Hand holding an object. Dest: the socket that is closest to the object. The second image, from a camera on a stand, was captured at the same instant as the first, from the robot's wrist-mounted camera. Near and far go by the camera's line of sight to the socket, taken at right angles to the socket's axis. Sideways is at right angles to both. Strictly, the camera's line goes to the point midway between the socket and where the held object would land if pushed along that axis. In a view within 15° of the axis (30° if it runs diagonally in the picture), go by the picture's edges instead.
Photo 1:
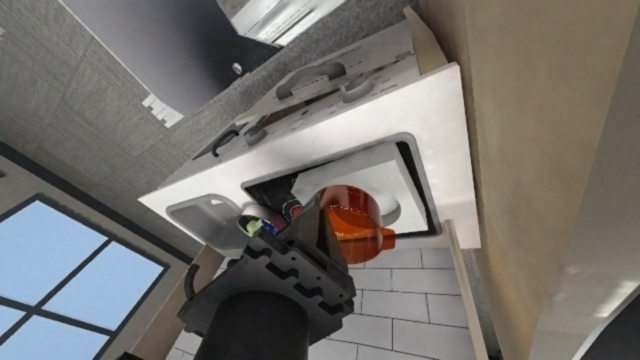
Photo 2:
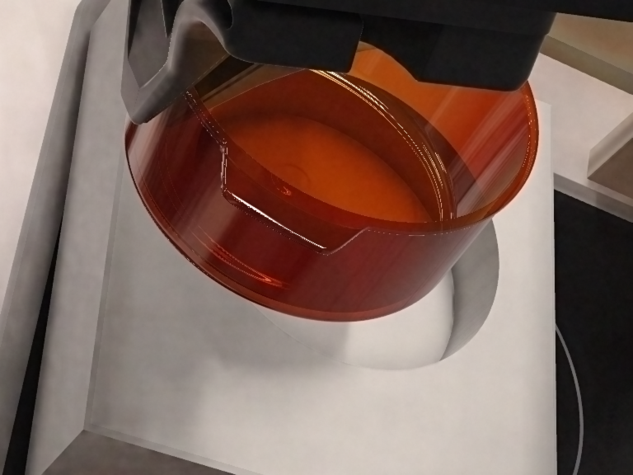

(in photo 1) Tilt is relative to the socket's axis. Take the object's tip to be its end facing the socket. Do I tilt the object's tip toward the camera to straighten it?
Yes.
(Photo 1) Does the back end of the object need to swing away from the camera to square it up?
Yes
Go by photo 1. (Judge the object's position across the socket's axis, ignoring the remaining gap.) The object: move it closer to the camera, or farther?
Farther
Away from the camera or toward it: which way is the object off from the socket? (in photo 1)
toward
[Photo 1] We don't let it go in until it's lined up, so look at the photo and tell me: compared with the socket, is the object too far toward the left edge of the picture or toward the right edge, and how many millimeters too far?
Toward the left edge, 24.5 mm
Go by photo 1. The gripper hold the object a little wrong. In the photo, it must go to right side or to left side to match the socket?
Right side
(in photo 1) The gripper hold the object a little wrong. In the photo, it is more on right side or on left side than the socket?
Left side
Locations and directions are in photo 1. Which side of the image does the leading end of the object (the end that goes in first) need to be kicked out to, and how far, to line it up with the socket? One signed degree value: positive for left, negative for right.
-2°
